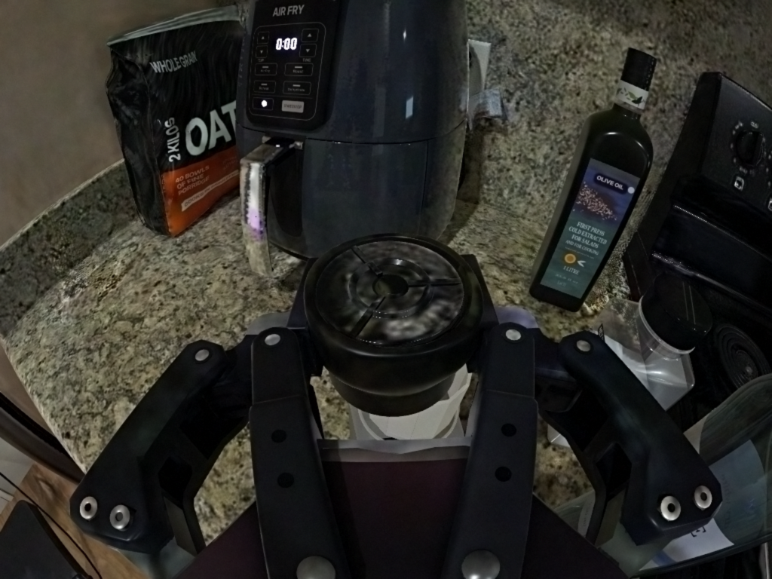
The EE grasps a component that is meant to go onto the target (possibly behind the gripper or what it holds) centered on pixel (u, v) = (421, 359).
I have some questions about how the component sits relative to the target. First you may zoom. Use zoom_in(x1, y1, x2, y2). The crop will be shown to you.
zoom_in(190, 230, 520, 560)
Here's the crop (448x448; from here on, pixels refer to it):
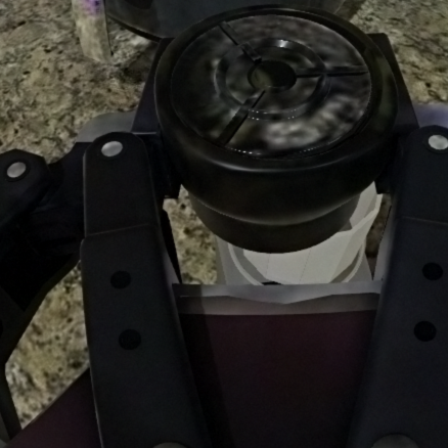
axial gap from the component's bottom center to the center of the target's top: 4.5 mm
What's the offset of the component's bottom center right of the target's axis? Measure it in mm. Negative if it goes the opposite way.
-10.9
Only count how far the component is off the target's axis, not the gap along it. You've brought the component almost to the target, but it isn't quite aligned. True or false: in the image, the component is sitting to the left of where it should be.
True
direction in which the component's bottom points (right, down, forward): [0.02, 0.71, 0.70]
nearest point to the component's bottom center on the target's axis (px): (316, 166)
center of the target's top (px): (314, 175)
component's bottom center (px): (273, 177)
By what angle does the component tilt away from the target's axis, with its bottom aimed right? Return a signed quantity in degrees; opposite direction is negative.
+4
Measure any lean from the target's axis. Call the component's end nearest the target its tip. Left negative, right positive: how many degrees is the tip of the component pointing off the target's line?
4°
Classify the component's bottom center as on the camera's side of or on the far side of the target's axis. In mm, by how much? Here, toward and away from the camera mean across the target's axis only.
6.3 mm to the camera's side
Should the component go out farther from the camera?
Yes
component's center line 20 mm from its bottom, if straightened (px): (280, 130)
